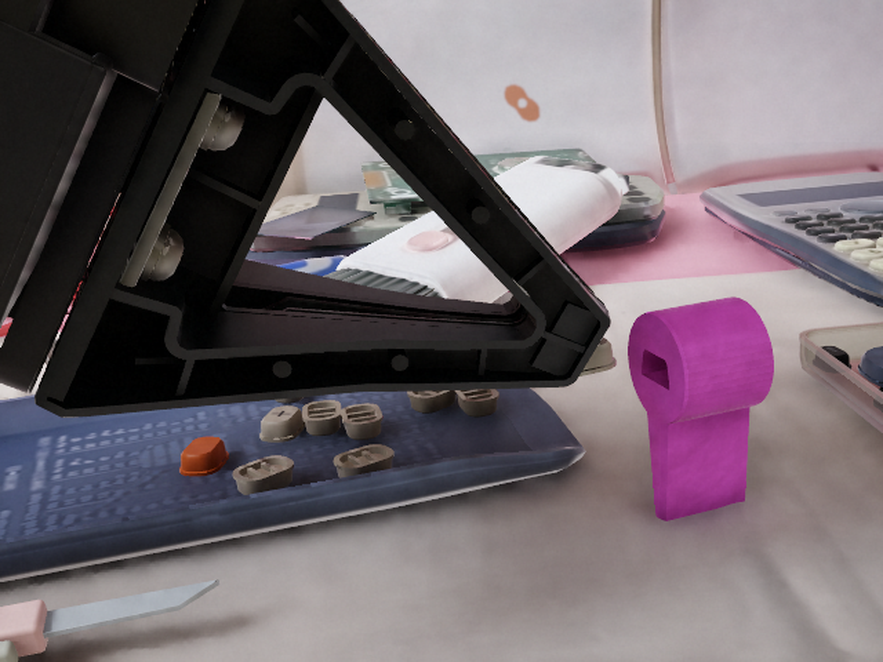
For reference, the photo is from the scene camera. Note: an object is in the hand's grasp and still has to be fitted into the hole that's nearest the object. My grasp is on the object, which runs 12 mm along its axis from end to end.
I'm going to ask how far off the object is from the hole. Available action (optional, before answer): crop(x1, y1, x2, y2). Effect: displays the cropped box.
crop(570, 280, 730, 440)
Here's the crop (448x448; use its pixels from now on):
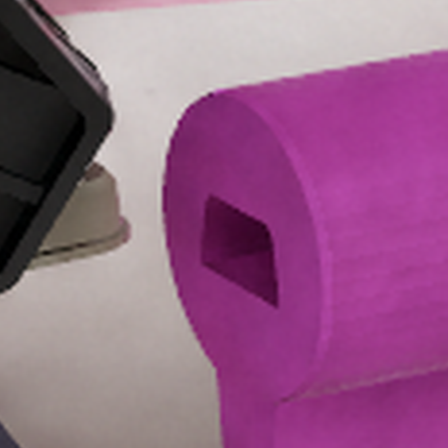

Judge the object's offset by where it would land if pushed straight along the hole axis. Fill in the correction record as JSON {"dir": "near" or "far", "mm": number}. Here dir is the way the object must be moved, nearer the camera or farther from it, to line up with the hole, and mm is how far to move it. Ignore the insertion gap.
{"dir": "near", "mm": 2}

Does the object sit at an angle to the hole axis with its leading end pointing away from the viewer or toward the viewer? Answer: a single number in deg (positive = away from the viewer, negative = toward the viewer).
-0.7
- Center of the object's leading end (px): x=115, y=190
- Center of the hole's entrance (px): x=238, y=247
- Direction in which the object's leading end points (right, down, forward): [0.94, -0.19, 0.28]
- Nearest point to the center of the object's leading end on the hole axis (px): x=146, y=266
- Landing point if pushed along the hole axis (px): x=206, y=172
